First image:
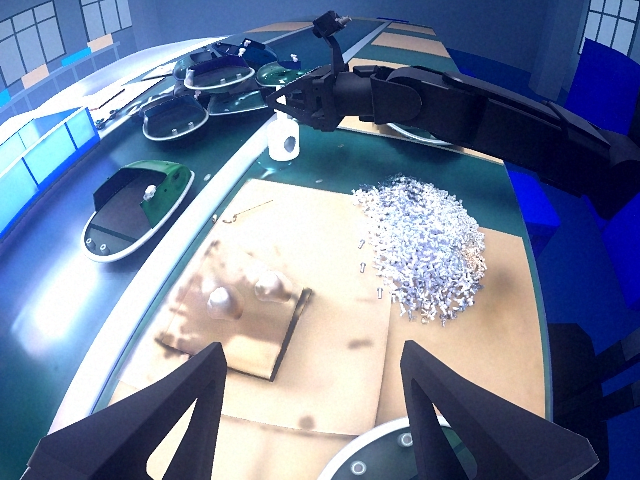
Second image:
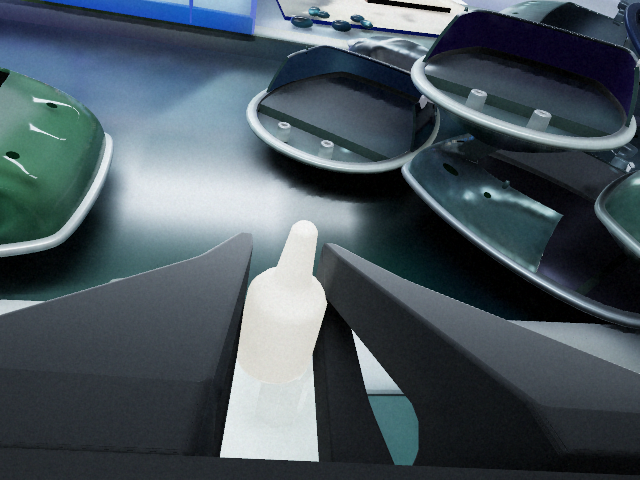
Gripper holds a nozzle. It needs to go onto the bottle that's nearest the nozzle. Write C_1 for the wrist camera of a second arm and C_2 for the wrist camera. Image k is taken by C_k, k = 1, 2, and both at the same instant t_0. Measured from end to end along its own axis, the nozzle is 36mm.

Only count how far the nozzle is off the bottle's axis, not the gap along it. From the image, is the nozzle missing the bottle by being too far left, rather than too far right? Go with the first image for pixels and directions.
Yes

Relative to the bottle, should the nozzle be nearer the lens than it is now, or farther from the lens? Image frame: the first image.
Farther
